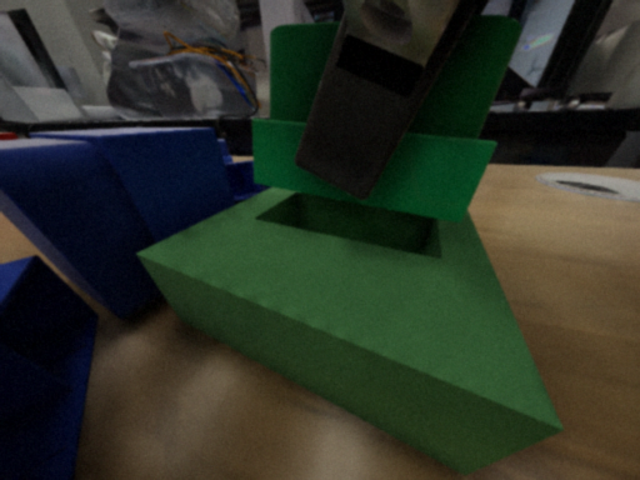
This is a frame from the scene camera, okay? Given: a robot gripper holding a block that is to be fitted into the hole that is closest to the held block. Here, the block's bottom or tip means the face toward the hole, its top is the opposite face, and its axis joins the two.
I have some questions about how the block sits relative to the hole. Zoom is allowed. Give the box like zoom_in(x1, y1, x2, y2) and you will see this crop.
zoom_in(180, 30, 550, 400)
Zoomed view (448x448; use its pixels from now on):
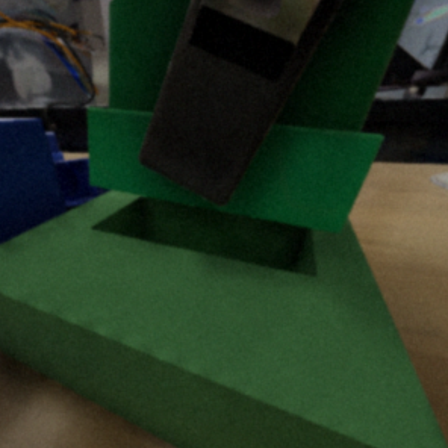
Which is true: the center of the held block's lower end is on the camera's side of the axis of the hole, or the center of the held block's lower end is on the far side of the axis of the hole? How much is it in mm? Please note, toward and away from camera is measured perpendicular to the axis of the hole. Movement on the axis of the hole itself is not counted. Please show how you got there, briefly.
Bottom at (209, 196), hole at (201, 224)
Gap along the axis ≈ 9.8 mm
Pushed straight in, it lands at (206, 225)
Its miss has a component of 1.2 px towards the camera
Scale that way ≈ 1.33 px/mm
Offset = 1.2 / 1.33 = 0.9 mm
Answer: 0.9 mm to the camera's side
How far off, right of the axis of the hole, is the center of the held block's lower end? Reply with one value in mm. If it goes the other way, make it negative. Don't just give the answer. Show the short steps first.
Bottom at (209, 196), hole at (201, 224)
Gap along the axis ≈ 9.8 mm
Pushed straight in, it lands at (206, 225)
Its miss has a component of 5.6 px right
Scale that way ≈ 3.09 px/mm
Offset = 5.6 / 3.09 = 1.8 mm
Answer: 1.8
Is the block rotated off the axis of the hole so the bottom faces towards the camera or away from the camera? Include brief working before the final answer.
Bottom at (209, 196)
10 mm back along its center line: (215, 160)
If it were straight, that would be at (211, 161)
The difference has a component of 1.0 px away from the camera
At about 0.74 px/mm, that's 1.0 / 0.74 = 1.4 mm
Its top leans asin(1.4 / 10) = 8° that way, so its bottom points towards the camera
Answer: Towards
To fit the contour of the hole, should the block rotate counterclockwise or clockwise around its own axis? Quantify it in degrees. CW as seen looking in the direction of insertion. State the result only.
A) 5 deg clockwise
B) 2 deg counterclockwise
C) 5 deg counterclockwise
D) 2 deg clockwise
A
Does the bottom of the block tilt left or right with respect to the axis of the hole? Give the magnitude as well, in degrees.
6 deg left
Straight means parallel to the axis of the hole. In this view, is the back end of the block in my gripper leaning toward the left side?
No
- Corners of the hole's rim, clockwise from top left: (88, 228), (141, 196), (310, 219), (317, 277)
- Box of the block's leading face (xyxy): [88, 175, 341, 234]
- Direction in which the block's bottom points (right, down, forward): [-0.11, 0.89, 0.44]
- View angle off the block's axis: 79 deg
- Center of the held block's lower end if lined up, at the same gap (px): (203, 194)
